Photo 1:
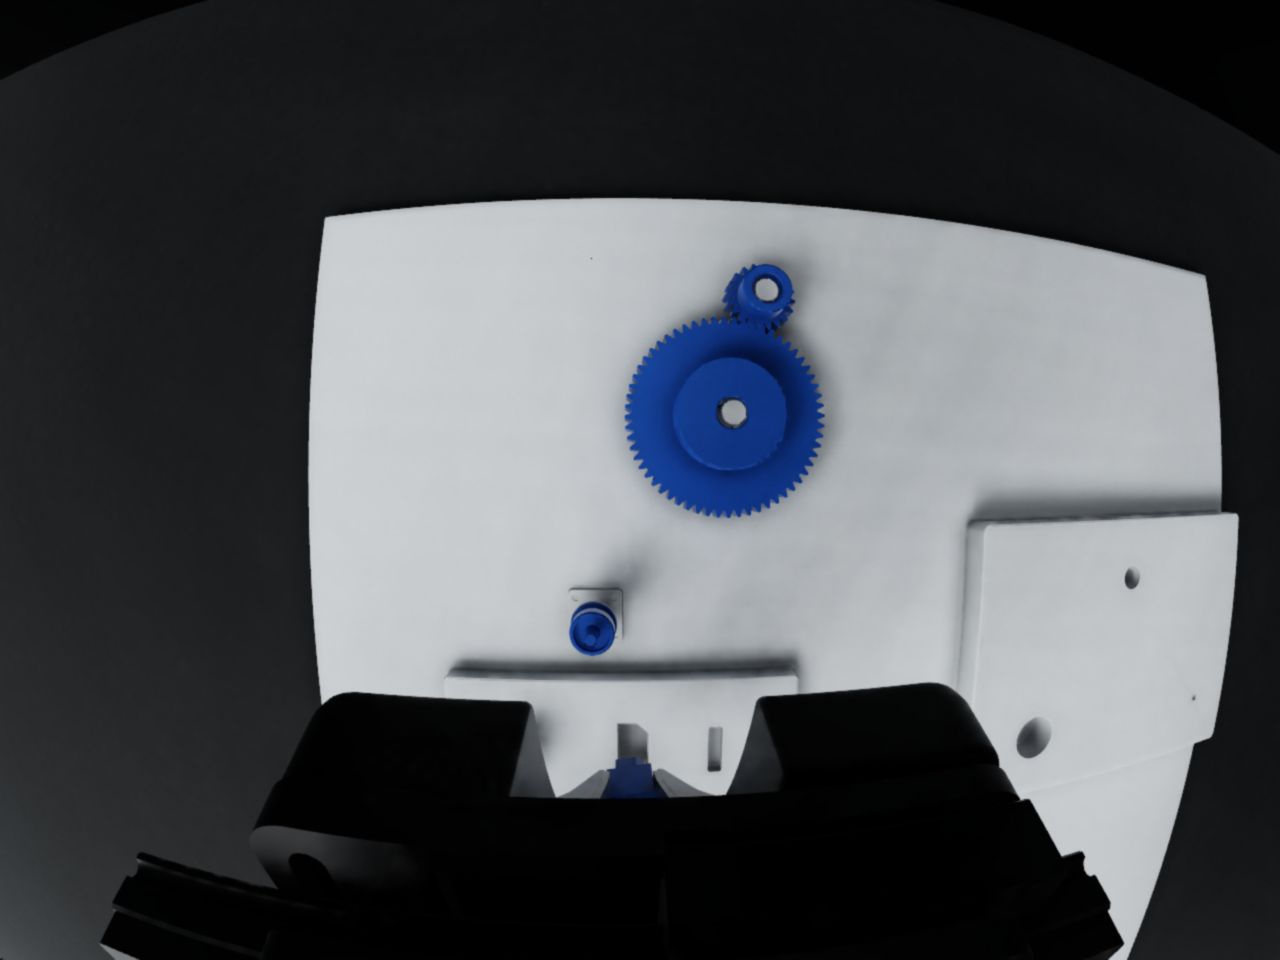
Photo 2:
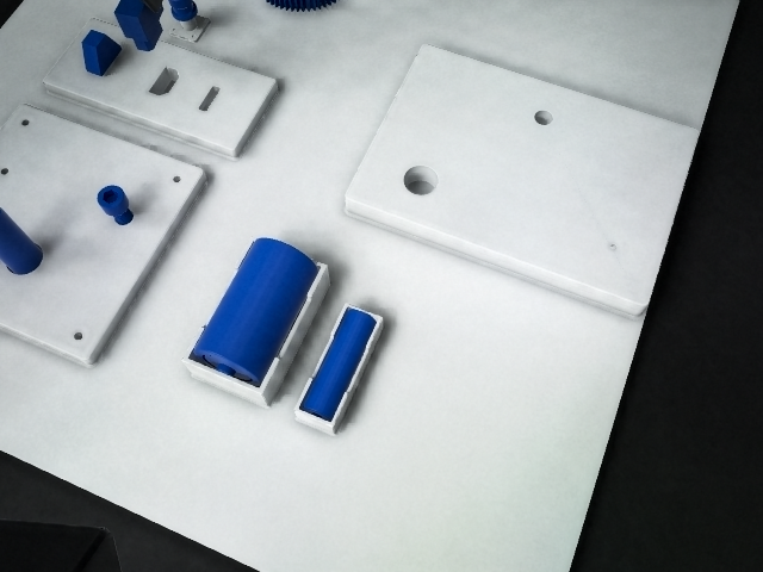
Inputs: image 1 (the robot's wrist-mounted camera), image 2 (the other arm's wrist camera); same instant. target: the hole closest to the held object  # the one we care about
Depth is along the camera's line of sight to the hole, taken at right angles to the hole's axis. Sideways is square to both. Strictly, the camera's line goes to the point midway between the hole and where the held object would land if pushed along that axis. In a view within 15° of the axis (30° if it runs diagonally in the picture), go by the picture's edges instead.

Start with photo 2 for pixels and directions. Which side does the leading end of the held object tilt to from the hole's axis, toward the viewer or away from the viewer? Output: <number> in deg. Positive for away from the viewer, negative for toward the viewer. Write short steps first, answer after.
If it were straight, the held object would be seen about 46° from end-on
It's seen about 45° from end-on
Its rear end leans 46 - 45 = 1° toward the viewer, so its leading end points away from the viewer
Answer: 1
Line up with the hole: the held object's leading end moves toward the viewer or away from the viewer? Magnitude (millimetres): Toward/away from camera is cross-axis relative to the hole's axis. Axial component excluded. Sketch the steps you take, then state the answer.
Photo 2: leading end at (151, 38), hole at (165, 81)
Photo 1: leading end at (633, 782), hole at (633, 749)
Let g be the gap along the axis, d the offset away from photo 2's camera, and s the offset to the right in photo 2
s ≈ 1.6 mm
In photo 2 it looks 21.5 mm out along the axis: 0.68 g + 0.73 d = 21.5
In photo 1 it looks 9.8 mm out along the axis: 0.4 g - 0.64 d - 0.65 s = 9.8
Solving: g = 29.8 mm, d = 1.7 mm
Answer: 1.7 mm toward
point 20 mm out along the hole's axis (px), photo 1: (634, 775)
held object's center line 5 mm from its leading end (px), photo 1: (634, 790)
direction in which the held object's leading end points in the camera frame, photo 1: [-0.03, -0.01, 1.00]
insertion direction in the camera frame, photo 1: [-0.02, 0.00, 1.00]
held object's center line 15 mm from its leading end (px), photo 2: (141, 16)
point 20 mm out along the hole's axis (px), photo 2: (154, 55)
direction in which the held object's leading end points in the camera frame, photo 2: [0.01, 0.40, 0.91]
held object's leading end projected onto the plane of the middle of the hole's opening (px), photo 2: (167, 78)
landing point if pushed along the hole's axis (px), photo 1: (632, 742)
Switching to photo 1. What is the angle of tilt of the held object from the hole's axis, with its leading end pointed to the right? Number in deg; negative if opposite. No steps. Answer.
0
